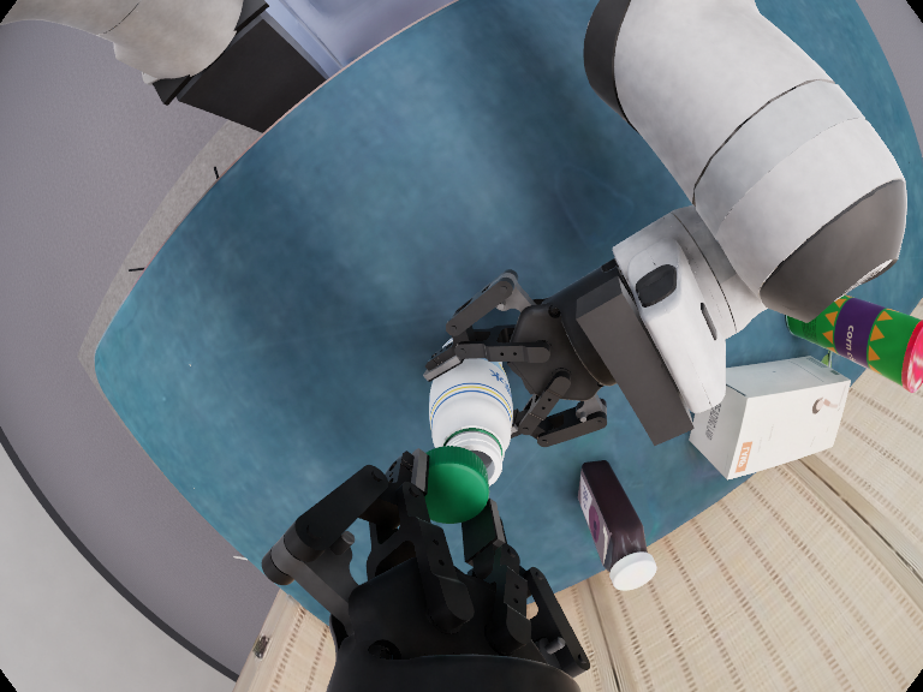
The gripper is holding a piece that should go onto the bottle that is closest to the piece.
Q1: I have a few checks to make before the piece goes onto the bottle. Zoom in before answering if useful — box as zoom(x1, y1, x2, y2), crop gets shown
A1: zoom(370, 370, 570, 570)
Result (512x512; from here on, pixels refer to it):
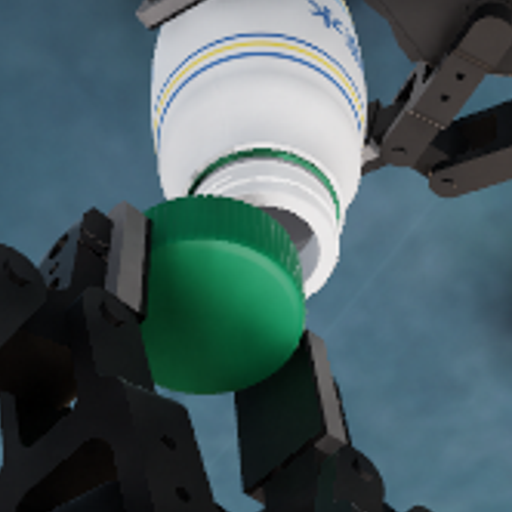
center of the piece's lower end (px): [204, 276]
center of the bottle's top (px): [262, 253]
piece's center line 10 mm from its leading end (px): [204, 303]
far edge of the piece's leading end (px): [204, 351]
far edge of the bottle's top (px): [260, 312]
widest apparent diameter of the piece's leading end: 194 px
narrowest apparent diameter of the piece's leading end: 157 px
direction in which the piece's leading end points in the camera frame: [-0.03, -0.26, 0.97]
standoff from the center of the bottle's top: 12.2 mm
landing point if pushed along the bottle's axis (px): [206, 244]
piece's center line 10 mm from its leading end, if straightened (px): [202, 304]
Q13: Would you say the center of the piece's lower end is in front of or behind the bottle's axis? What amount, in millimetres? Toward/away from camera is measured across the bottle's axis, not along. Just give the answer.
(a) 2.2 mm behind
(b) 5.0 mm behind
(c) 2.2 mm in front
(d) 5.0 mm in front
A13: c
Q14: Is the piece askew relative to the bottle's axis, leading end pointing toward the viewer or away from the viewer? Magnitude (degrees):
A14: 2 deg away
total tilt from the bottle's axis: 3 deg
